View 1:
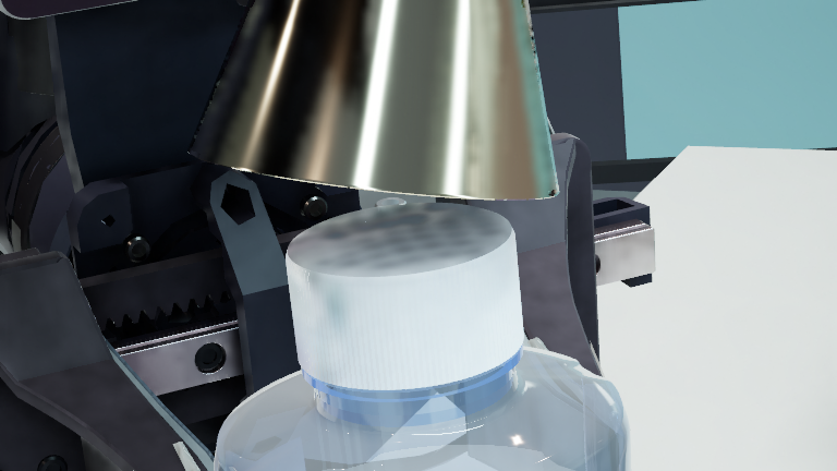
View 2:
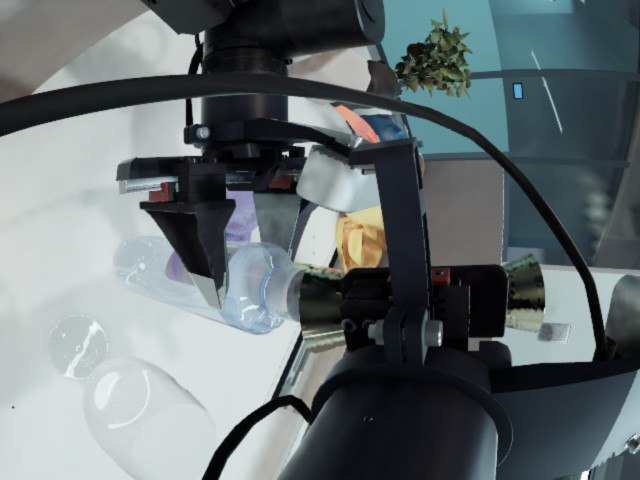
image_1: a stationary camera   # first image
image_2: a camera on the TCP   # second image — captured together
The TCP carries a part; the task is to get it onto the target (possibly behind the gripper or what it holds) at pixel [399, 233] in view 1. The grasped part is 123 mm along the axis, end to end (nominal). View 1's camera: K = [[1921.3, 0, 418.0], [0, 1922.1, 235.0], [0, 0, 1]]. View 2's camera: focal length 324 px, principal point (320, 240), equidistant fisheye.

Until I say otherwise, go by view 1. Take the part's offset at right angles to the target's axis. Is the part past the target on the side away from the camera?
No
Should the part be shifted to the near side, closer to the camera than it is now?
No
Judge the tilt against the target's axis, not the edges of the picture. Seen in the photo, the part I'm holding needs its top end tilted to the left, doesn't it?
Yes
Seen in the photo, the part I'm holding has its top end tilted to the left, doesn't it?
No
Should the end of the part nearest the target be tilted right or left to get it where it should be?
right
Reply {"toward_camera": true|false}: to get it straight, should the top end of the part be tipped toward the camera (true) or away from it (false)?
{"toward_camera": true}
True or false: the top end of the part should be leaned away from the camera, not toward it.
False
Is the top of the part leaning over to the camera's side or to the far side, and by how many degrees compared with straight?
To the far side, 11 degrees.
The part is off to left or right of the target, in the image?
Left
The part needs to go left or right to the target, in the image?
Right
